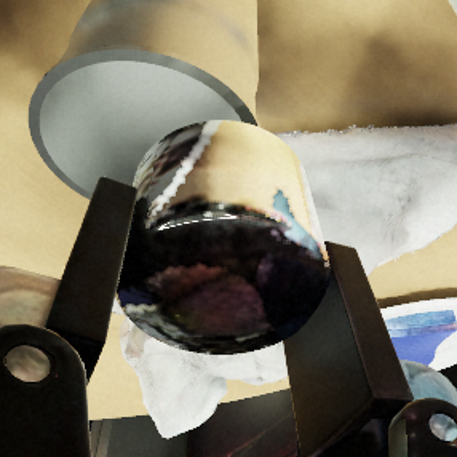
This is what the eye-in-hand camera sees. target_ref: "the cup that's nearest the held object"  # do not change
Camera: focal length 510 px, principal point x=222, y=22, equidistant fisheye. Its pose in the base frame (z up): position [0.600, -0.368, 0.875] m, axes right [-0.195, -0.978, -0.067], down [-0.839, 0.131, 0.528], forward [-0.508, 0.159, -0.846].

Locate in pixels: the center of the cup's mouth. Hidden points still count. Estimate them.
x=142, y=146
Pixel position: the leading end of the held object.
x=220, y=195
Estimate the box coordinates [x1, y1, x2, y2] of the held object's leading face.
[134, 118, 307, 259]
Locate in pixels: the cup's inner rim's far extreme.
x=136, y=208
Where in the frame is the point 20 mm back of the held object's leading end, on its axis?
x=219, y=256
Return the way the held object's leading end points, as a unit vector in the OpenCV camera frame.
[0.00, -0.27, 0.96]
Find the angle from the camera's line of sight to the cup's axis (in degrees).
48
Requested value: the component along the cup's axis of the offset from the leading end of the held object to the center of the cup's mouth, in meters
0.0140
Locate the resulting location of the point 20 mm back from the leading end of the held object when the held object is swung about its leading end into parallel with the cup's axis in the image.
x=213, y=274
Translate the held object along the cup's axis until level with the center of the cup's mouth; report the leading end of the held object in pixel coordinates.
x=224, y=149
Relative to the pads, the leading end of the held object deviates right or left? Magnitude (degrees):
1 degree right
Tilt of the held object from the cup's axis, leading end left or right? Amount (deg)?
1 degree left
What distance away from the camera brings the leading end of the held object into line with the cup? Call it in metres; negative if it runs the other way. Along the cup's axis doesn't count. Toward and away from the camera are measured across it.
0.0040
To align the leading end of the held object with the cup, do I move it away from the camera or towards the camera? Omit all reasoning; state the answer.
Away
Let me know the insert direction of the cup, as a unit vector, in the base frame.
[0.00, 0.00, -1.00]
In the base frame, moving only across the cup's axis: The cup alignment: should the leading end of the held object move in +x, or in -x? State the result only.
+x
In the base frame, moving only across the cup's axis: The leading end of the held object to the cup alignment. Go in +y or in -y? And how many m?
0.0196 m +y
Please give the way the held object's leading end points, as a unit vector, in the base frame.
[-0.27, 0.11, -0.96]
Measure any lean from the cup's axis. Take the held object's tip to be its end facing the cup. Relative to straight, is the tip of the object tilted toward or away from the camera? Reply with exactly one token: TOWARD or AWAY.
AWAY
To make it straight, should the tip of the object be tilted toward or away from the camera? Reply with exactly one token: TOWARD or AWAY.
TOWARD
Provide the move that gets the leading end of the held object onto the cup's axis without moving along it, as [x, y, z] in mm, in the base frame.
[3.2, 19.6, 0.0]
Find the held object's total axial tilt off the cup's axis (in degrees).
17
